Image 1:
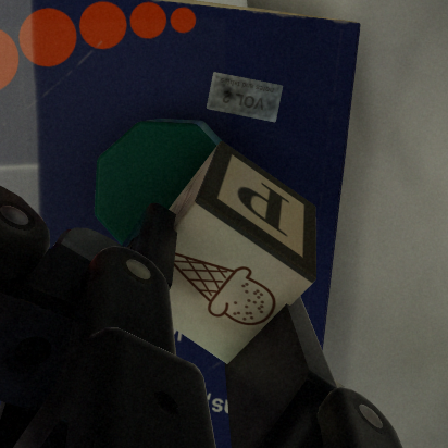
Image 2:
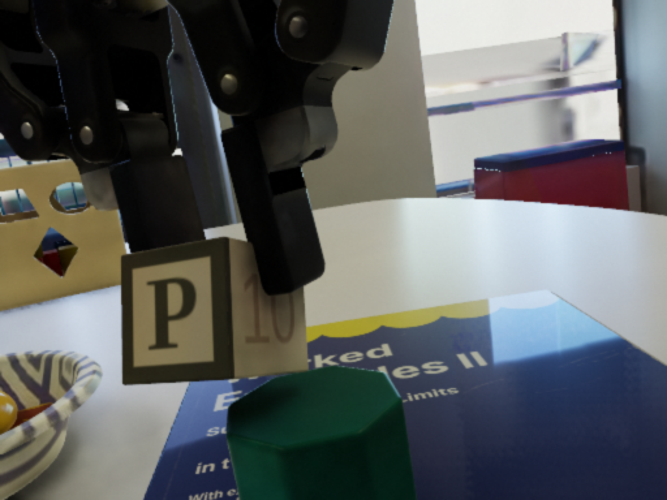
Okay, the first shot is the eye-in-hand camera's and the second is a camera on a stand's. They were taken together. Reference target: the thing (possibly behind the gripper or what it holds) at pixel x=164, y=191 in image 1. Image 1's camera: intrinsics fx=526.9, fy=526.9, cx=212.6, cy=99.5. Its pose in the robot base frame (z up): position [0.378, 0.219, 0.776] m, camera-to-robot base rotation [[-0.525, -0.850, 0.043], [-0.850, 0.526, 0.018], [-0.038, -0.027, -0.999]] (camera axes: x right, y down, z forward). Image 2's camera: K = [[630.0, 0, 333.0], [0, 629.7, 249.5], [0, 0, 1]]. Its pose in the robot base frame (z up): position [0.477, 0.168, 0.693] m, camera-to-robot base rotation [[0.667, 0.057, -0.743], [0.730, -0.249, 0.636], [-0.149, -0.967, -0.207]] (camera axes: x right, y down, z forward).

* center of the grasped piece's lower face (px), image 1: [234, 214]
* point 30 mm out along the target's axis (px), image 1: [146, 211]
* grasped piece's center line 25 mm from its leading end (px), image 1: [218, 276]
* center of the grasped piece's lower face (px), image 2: [219, 378]
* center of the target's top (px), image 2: [311, 400]
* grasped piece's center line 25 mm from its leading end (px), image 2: [216, 268]
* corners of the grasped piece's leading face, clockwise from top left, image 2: [120, 385], [212, 377], [309, 371], [230, 379]
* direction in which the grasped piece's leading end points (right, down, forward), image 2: [0.07, 0.98, -0.17]
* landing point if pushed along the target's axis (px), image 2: [226, 409]
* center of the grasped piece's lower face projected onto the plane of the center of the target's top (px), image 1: [234, 209]

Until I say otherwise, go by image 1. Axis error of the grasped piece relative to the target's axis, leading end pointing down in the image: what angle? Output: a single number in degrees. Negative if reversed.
-21

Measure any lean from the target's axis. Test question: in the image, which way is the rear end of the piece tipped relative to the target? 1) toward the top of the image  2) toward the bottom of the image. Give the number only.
2

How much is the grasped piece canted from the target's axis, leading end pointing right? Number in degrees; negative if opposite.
8

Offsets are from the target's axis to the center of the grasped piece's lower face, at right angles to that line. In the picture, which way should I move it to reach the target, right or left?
left

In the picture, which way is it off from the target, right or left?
right

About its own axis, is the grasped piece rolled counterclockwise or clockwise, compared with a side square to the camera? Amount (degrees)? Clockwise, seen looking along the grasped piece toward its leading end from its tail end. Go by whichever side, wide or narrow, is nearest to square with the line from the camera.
clockwise, 22 degrees

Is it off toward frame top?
No

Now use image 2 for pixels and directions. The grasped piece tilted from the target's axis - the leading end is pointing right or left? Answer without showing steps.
left

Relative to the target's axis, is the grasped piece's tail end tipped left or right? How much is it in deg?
right, 8 degrees

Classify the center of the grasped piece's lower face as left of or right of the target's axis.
left

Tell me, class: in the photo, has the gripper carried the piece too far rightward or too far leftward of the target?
It has carried it too far leftward.
